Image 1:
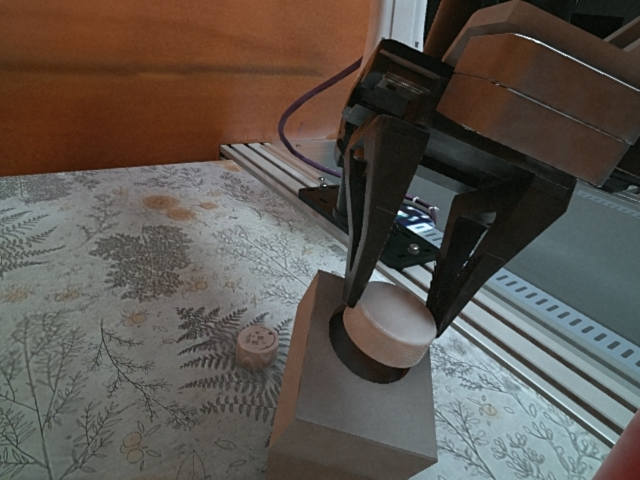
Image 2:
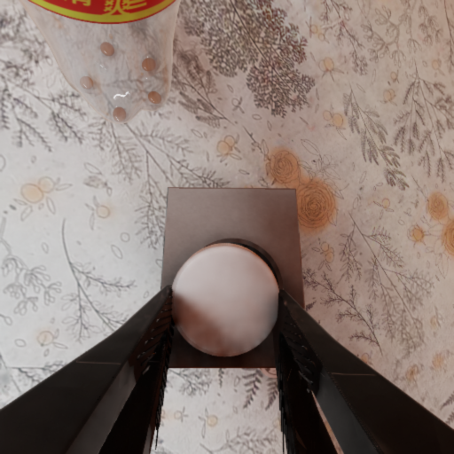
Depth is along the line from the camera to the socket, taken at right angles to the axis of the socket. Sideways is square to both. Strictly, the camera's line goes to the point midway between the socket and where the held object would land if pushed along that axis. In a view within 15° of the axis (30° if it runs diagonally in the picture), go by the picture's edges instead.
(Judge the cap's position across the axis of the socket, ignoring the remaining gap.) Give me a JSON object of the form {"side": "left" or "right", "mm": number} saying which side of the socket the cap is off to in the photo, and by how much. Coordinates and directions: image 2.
{"side": "left", "mm": 3.4}
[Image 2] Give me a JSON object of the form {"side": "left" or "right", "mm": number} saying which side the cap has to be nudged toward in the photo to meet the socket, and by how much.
{"side": "right", "mm": 3.4}
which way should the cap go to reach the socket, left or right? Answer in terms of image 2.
right
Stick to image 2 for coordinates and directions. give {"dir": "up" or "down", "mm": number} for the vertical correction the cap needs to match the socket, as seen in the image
{"dir": "up", "mm": 2.3}
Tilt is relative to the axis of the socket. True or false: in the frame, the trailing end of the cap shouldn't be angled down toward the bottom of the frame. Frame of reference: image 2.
True
